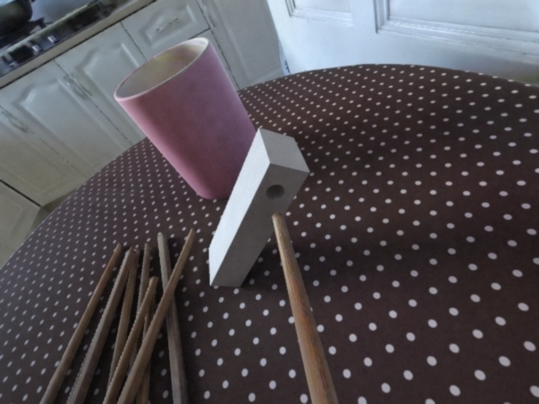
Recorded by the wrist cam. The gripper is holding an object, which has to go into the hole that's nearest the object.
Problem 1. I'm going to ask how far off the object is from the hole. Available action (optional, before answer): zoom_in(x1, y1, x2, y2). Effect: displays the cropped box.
zoom_in(210, 150, 350, 290)
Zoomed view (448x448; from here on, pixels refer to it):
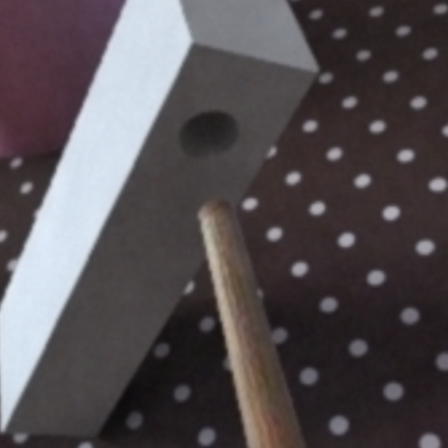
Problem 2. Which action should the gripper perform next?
Move the object 2.0 mm right and 1.8 mm to the far side. Then slide it straight in.
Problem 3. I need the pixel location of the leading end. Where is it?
x=216, y=209
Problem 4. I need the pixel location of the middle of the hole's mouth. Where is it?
x=208, y=134
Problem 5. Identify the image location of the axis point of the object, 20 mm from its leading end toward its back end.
x=247, y=331
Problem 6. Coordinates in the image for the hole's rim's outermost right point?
x=239, y=126
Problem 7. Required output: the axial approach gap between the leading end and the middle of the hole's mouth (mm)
16.3
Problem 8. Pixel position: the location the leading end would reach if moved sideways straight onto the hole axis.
x=233, y=213
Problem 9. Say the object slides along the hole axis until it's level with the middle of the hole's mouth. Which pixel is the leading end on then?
x=193, y=130
